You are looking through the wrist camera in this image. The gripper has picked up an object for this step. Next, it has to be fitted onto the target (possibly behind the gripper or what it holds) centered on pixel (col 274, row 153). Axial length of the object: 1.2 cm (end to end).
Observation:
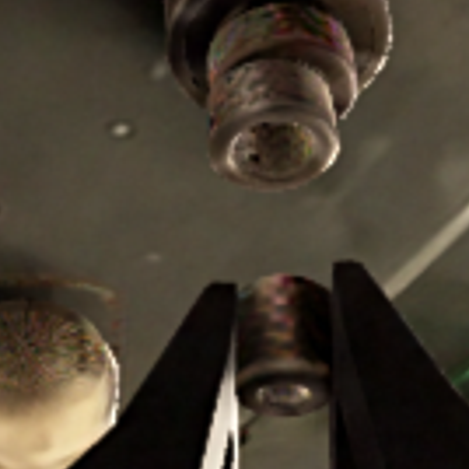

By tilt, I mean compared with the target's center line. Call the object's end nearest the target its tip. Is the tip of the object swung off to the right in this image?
Yes.

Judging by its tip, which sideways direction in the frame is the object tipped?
Right

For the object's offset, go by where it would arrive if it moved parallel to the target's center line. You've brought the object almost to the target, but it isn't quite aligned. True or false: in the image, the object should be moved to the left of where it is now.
False

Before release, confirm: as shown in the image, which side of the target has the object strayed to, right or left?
Left

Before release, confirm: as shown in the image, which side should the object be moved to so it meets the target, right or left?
Right

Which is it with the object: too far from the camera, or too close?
Too far from the camera, 2 mm.

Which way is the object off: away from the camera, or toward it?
away

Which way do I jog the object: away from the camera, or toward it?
toward
